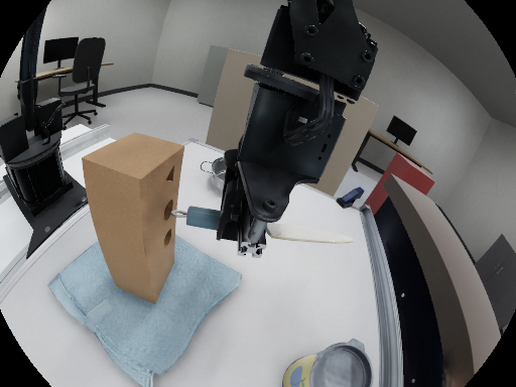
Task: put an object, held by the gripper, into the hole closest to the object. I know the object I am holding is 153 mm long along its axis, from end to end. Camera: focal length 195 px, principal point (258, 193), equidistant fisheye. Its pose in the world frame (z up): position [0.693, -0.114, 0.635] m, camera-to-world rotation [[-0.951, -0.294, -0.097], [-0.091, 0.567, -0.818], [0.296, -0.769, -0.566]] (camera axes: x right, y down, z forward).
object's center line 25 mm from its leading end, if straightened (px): (203, 222)
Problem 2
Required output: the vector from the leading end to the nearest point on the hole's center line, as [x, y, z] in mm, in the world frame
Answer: [0.0, -0.1, 0.1]
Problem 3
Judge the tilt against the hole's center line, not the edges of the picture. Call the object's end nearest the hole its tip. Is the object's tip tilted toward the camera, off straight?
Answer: Yes.
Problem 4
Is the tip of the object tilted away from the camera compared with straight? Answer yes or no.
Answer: no
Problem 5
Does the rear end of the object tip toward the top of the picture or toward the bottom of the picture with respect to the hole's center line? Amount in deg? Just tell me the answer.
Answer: 8° up
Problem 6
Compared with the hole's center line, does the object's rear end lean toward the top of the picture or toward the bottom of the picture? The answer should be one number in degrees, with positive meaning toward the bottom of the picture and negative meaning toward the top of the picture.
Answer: -8
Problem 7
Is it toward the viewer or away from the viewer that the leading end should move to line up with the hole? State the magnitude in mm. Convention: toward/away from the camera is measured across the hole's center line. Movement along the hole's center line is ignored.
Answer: Can't tell exactly from this view: somewhere between 6 mm toward and 4 mm away. A closer look or another angle would help.
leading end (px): (170, 212)
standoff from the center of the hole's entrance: 2 mm
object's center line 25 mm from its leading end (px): (204, 218)
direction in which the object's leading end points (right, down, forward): [-0.96, -0.18, -0.21]
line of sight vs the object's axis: 78°
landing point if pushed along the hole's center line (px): (168, 211)
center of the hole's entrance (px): (168, 211)
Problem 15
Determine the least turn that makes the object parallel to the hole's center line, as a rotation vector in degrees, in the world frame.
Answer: [0, -2, -9]
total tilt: 9°
